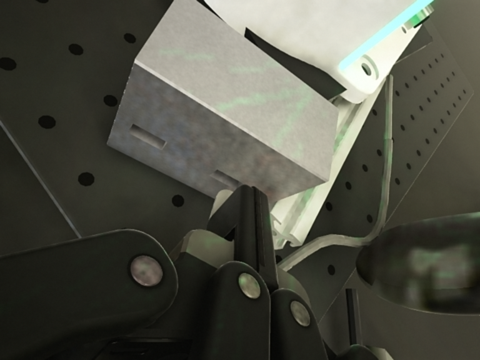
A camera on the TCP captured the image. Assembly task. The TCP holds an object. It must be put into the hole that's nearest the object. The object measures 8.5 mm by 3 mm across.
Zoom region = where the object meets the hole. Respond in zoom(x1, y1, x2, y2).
zoom(190, 120, 290, 220)
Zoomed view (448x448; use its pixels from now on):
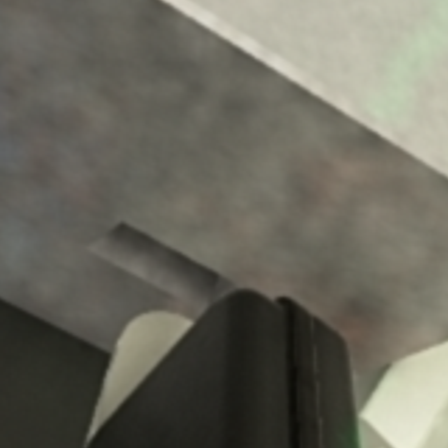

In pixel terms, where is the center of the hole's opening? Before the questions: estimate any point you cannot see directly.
[167, 269]

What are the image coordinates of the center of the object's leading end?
[174, 324]

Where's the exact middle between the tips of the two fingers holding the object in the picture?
[212, 387]

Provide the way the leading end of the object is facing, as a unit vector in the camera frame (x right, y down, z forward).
[0.19, -0.78, 0.60]

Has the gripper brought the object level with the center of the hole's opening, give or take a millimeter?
no

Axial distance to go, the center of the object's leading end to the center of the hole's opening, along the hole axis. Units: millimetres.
4.7 mm

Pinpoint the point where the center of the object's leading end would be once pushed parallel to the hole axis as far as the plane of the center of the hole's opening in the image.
[190, 277]

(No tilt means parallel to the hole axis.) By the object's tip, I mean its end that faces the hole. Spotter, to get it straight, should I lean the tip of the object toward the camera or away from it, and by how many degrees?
Toward the camera, 9°

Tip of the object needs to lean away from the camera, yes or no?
No

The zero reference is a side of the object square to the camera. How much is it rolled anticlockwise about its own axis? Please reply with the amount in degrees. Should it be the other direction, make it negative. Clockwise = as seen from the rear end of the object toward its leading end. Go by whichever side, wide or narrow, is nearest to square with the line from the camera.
-9

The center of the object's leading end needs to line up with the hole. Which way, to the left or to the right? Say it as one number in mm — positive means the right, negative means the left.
-2.1

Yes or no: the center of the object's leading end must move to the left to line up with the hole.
yes

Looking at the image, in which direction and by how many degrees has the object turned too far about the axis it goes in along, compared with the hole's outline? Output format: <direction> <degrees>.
counterclockwise 15

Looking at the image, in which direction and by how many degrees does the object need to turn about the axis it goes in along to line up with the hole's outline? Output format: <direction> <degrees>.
clockwise 15

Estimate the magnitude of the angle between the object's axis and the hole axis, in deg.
9°
